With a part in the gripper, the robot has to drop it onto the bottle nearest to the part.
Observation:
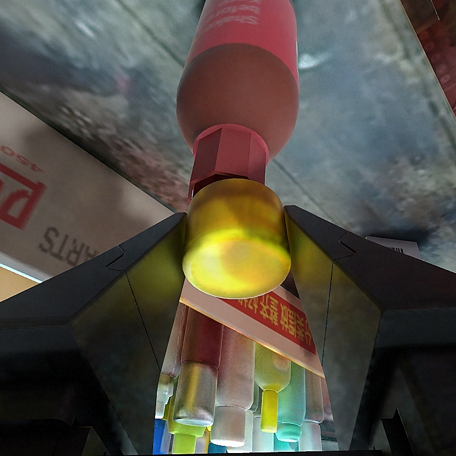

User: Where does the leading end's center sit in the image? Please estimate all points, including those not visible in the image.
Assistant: (235, 212)
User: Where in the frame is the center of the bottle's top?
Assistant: (224, 199)
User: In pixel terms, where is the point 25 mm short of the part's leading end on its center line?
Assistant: (236, 267)
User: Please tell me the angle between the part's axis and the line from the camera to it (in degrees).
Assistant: 43°
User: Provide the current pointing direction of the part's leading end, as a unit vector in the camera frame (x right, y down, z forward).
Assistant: [0.01, -0.71, 0.70]
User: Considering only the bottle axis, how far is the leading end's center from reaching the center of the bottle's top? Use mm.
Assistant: 5 mm
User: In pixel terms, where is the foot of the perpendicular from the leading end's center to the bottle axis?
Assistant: (223, 209)
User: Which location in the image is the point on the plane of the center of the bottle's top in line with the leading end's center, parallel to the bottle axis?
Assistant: (236, 202)
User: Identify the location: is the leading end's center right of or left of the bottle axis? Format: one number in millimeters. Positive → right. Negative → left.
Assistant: 5
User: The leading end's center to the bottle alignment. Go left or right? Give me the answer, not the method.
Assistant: left
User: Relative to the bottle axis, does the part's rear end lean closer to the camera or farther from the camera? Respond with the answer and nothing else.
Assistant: closer
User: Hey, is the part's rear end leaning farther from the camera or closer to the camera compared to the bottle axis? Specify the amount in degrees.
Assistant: closer, 8°
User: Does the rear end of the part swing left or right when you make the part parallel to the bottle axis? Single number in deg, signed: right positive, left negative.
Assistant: -4
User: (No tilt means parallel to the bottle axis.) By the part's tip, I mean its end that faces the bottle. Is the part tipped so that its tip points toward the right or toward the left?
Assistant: Its tip points toward the left.
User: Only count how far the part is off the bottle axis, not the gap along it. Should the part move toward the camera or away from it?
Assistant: toward
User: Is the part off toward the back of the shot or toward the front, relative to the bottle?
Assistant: Toward the back
